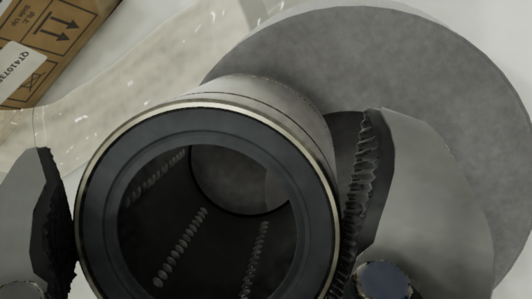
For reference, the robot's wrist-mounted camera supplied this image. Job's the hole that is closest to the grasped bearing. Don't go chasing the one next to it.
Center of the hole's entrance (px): [348, 193]
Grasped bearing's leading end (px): [248, 158]
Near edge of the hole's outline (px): [364, 112]
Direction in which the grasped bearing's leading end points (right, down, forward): [0.09, -0.19, 0.98]
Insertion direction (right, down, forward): [0.11, -0.32, 0.94]
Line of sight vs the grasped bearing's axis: 14°
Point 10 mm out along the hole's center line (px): [349, 206]
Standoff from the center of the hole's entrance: 6.0 mm
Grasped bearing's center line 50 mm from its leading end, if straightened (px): [217, 232]
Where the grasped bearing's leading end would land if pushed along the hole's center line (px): [250, 152]

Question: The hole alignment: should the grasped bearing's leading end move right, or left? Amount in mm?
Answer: Right, 32.2 mm

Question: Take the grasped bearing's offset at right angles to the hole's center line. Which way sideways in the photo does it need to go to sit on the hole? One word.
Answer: right

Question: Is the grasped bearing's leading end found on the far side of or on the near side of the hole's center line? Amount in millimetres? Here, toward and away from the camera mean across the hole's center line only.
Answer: Near side, 8.1 mm

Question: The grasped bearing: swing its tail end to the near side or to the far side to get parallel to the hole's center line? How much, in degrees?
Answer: Far side, 8°

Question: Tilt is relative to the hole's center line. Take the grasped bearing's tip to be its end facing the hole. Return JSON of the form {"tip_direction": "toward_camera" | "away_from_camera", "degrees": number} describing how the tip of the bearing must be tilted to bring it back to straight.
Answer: {"tip_direction": "toward_camera", "degrees": 8}
